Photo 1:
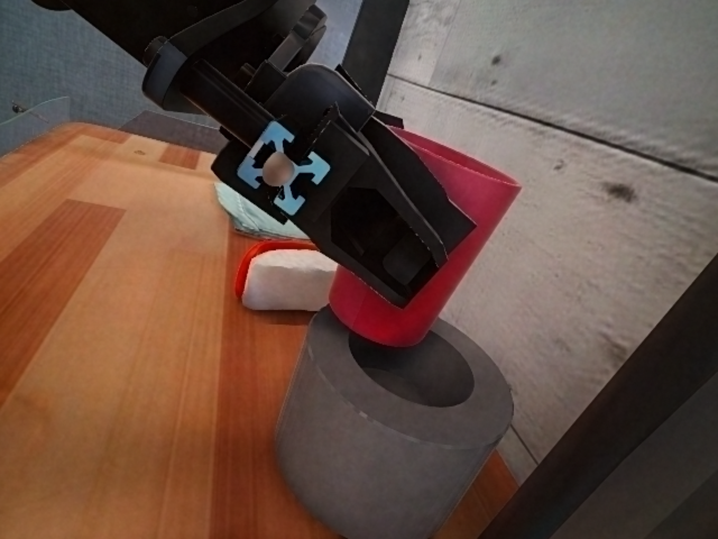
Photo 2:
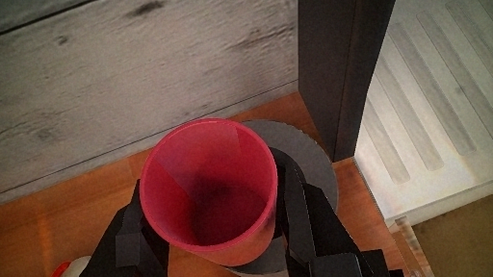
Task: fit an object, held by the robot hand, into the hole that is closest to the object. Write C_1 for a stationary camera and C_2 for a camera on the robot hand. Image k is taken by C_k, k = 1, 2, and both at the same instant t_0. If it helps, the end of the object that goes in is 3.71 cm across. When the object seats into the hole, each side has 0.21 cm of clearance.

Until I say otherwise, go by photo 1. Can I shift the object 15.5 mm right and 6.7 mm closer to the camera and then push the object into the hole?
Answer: Not yet. Tilt the object's tail end 3 deg left, pivoting on its lower end. Then make that move, and push it straight in.
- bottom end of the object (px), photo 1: [376, 314]
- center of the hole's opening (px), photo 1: [411, 355]
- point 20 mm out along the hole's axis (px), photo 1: [436, 302]
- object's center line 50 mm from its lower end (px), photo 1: [444, 170]
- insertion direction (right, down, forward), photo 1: [-0.31, 0.86, 0.41]
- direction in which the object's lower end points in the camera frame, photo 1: [-0.36, 0.84, 0.40]
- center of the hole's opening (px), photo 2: [258, 192]
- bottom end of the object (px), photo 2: [233, 223]
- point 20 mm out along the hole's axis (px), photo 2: [253, 179]
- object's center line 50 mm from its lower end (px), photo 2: [210, 185]
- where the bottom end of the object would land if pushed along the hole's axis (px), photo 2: [234, 225]
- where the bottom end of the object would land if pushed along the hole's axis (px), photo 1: [371, 325]
